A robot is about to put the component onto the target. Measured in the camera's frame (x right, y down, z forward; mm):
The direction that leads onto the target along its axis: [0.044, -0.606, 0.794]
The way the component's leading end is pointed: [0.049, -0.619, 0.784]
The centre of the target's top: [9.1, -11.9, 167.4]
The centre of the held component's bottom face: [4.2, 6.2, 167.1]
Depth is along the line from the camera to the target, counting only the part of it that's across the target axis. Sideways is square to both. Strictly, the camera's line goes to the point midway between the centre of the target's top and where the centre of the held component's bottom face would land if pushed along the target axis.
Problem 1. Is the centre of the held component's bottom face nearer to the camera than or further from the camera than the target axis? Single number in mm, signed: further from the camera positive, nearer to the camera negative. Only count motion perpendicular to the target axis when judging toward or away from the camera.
14
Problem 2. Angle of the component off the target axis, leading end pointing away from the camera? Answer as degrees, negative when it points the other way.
-1
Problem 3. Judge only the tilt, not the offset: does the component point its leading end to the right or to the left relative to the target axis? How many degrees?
0°
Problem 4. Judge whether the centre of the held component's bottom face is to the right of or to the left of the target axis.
Left
